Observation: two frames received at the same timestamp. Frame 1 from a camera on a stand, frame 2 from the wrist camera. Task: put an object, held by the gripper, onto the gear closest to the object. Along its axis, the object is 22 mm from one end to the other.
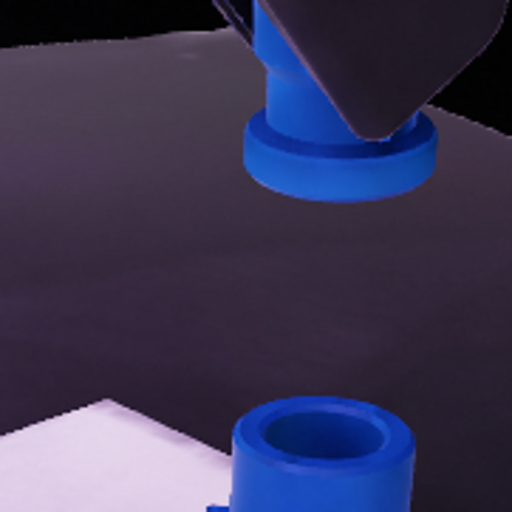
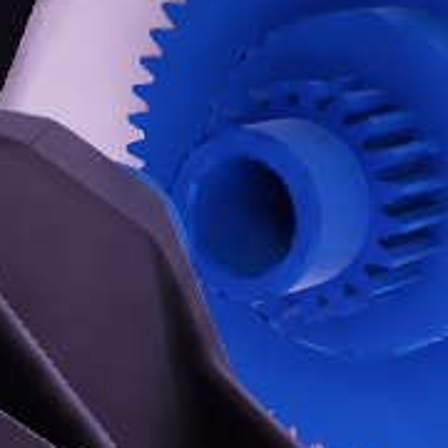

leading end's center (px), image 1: (338,167)
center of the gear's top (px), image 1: (324,430)
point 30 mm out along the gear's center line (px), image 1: (347,63)
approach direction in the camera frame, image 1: [-0.01, 0.88, 0.47]
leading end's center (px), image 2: (106,251)
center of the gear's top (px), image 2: (240,215)
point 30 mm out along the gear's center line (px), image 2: (51,263)
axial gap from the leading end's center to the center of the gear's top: 22.2 mm
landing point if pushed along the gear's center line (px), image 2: (241,217)
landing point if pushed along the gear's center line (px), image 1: (322,430)
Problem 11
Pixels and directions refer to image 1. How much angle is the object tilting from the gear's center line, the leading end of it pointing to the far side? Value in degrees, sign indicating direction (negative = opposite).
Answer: +6
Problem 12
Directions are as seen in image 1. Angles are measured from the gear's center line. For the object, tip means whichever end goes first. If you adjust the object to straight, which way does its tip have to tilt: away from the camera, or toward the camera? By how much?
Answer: Toward the camera, 6 degrees
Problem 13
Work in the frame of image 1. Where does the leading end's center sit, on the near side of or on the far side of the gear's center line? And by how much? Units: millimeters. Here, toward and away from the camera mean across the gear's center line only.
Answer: near side, 0.1 mm
